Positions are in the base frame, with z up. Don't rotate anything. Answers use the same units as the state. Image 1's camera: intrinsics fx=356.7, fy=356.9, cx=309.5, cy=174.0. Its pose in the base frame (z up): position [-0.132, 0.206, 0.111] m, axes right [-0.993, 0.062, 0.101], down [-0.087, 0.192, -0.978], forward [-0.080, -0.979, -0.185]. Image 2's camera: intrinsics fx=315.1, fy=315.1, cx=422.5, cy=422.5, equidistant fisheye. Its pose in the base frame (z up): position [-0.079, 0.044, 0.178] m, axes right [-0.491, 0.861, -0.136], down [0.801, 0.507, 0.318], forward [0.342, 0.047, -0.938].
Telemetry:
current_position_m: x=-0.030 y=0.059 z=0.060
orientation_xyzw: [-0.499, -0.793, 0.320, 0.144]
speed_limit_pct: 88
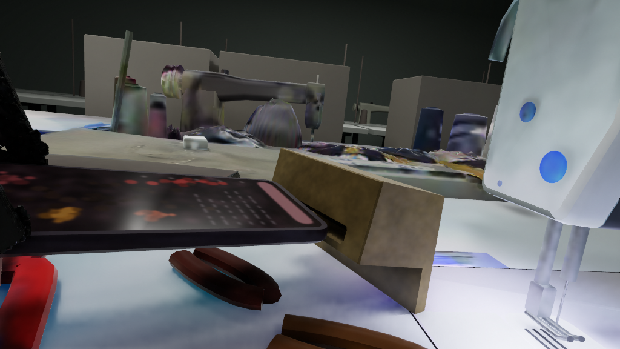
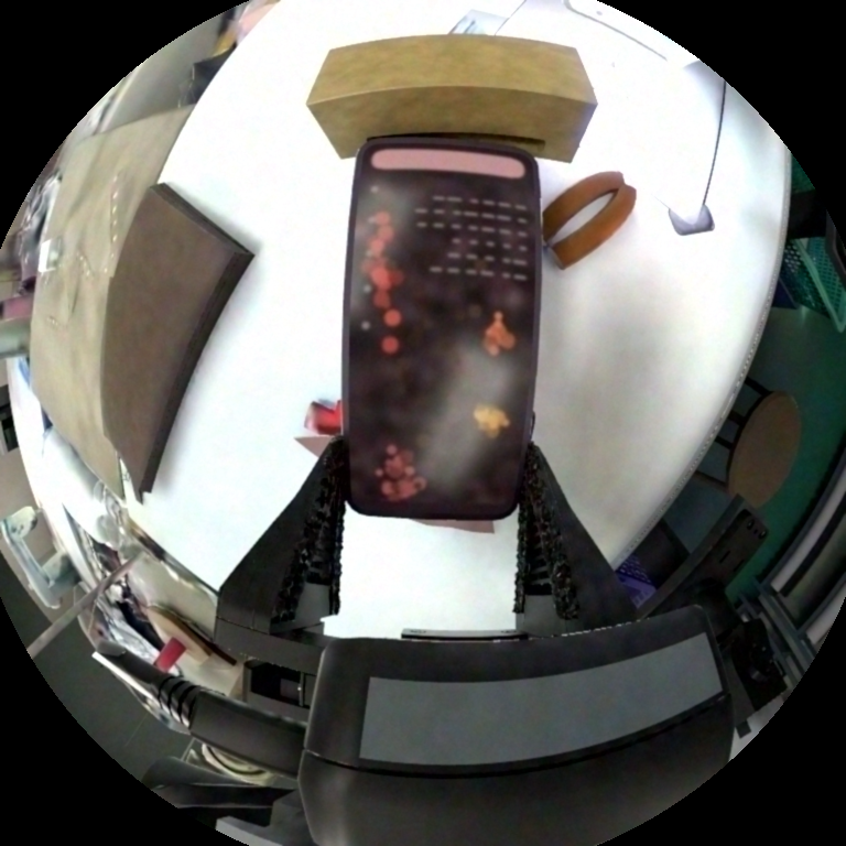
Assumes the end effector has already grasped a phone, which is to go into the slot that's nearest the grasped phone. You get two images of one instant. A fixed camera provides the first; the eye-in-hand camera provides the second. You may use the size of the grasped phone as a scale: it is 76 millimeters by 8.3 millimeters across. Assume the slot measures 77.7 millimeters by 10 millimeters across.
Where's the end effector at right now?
x=-0.030 y=0.059 z=0.060
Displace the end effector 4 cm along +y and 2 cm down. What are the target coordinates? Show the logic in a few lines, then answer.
Now at x=-0.030 y=0.059 z=0.060
Move by x=0.000 y=0.040 z=-0.020
x: -0.030 + 0.000 = -0.030
y: 0.059 + 0.040 = 0.099
z: 0.060 - 0.020 = 0.040
So: x=-0.030 y=0.099 z=0.040
